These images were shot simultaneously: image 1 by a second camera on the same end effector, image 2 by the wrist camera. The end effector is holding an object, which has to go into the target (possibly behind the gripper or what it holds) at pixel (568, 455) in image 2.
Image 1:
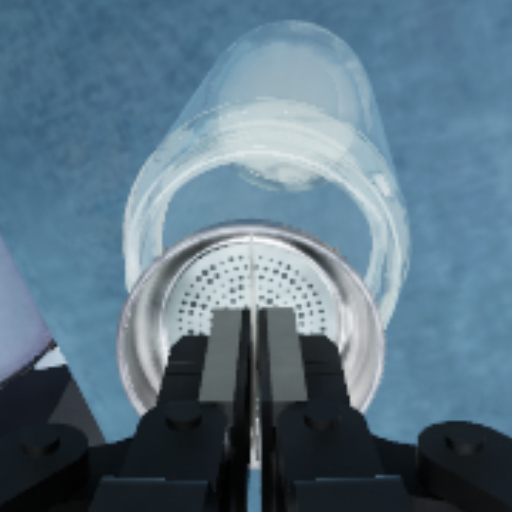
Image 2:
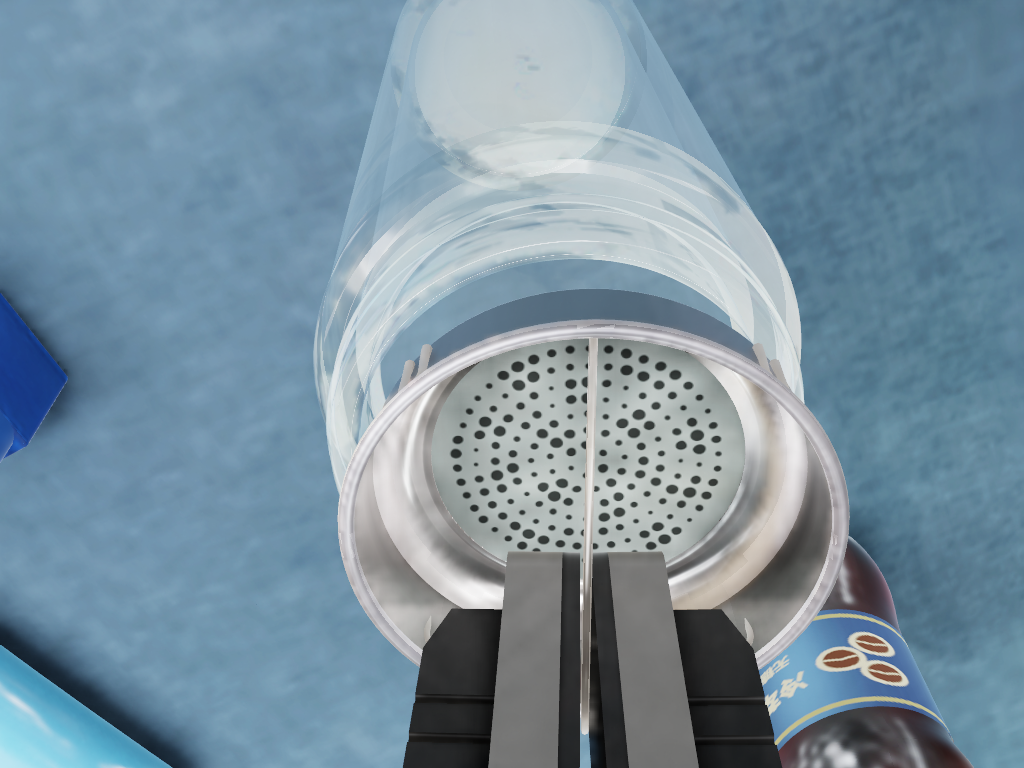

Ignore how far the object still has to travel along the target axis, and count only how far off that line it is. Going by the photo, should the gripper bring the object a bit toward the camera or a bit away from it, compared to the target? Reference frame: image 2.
A bit away from the camera, 6 mm.

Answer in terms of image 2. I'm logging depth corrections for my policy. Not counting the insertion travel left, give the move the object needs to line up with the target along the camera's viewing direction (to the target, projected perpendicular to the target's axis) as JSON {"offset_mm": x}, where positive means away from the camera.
{"offset_mm": 6}

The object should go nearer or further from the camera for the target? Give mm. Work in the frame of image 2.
Further, 6 mm.

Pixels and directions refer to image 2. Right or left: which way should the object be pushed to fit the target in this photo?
It should be pushed to the left.

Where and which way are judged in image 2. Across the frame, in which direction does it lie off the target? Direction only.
right

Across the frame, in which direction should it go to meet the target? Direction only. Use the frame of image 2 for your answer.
left

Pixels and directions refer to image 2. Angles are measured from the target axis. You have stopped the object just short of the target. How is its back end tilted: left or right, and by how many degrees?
Left, 4°
